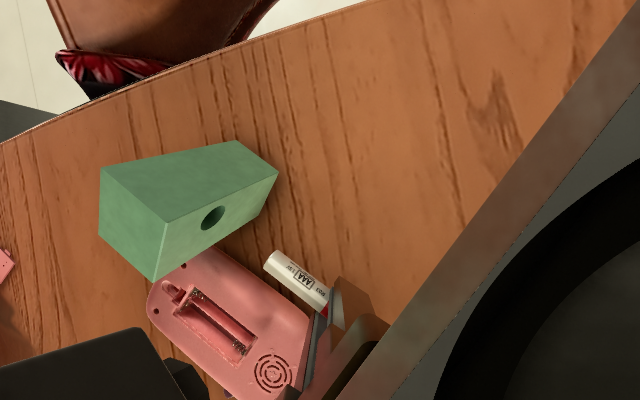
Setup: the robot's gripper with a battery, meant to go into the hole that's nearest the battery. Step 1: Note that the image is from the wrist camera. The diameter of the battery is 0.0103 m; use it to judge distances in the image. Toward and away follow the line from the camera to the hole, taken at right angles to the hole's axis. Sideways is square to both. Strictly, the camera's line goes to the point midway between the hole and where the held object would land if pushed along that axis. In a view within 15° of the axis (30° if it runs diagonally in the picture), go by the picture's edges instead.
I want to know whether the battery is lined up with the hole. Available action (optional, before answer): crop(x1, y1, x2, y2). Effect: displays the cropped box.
crop(150, 170, 350, 370)
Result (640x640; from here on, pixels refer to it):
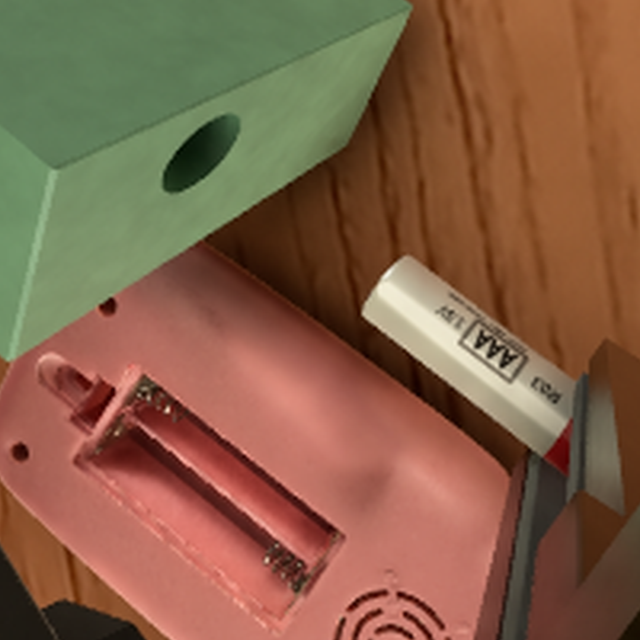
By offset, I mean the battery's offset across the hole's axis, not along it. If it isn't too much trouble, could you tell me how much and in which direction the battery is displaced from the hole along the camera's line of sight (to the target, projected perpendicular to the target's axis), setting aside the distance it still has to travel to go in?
2.3 mm toward the camera
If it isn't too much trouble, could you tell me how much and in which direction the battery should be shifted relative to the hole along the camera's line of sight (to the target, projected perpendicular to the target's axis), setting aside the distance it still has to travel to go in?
2.3 mm away from the camera
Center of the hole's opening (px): (202, 153)
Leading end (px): (385, 283)
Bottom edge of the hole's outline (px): (165, 192)
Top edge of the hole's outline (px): (238, 115)
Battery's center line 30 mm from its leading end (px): (558, 418)
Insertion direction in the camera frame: [-0.80, -0.59, 0.14]
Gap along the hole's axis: 33.8 mm
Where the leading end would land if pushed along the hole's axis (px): (207, 139)
